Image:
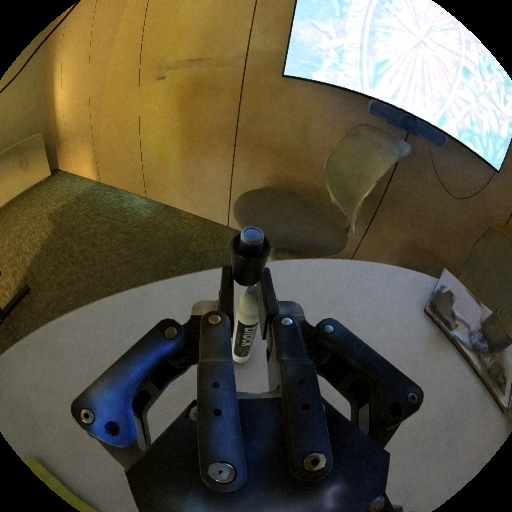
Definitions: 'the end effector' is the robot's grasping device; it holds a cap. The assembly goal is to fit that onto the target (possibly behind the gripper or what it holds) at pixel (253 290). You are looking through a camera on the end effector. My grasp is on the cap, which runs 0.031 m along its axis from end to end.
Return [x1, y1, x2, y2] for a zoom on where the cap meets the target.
[190, 220, 300, 330]
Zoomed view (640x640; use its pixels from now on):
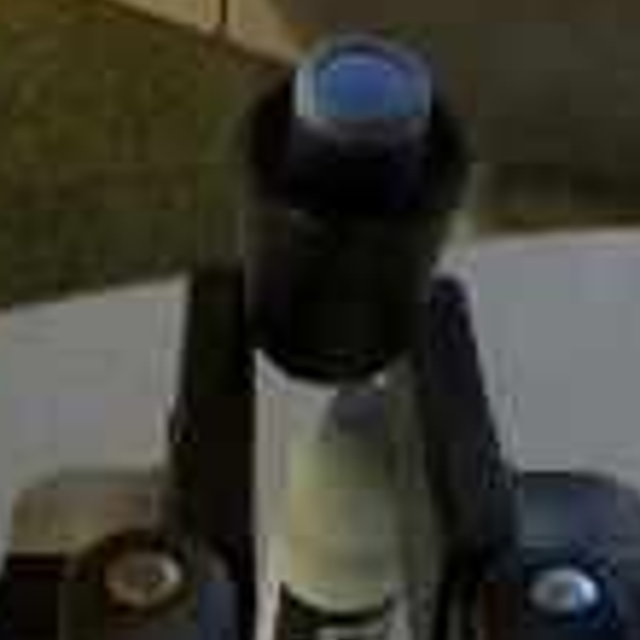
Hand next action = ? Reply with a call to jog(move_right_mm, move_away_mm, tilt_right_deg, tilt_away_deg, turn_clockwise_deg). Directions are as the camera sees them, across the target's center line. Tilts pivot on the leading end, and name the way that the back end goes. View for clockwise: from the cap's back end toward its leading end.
jog(5.4, 3.6, 0, 6, 0)
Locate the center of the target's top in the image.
[369, 409]
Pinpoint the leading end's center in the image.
[329, 321]
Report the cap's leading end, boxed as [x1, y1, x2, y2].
[246, 256, 412, 390]
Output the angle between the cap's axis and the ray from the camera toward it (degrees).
36.7 degrees
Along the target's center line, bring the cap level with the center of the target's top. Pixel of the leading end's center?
[313, 427]
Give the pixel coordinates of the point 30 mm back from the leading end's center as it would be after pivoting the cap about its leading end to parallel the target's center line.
[370, 59]
